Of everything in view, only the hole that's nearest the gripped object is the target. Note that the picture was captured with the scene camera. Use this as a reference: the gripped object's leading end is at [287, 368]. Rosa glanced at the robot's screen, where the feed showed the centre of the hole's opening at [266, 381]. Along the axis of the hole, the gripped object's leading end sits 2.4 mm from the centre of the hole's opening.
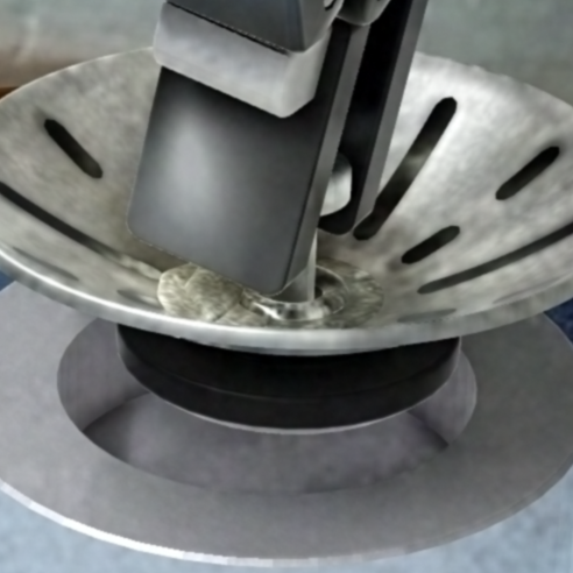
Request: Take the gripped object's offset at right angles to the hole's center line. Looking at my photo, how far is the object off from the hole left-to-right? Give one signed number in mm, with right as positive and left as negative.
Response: +2.4 mm
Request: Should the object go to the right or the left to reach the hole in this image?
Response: The left
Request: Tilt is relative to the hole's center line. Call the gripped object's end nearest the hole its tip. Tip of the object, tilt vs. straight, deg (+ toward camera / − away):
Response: 3°
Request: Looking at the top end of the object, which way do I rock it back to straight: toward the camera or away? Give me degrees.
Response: Toward the camera, 3°
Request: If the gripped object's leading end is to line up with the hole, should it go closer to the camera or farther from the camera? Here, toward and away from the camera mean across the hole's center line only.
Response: Farther
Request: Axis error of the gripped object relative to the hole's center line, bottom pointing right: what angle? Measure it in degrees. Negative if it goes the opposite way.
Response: 0
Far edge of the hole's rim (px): [271, 277]
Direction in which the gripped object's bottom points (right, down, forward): [-0.03, 0.90, 0.44]
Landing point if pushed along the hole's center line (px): [286, 385]
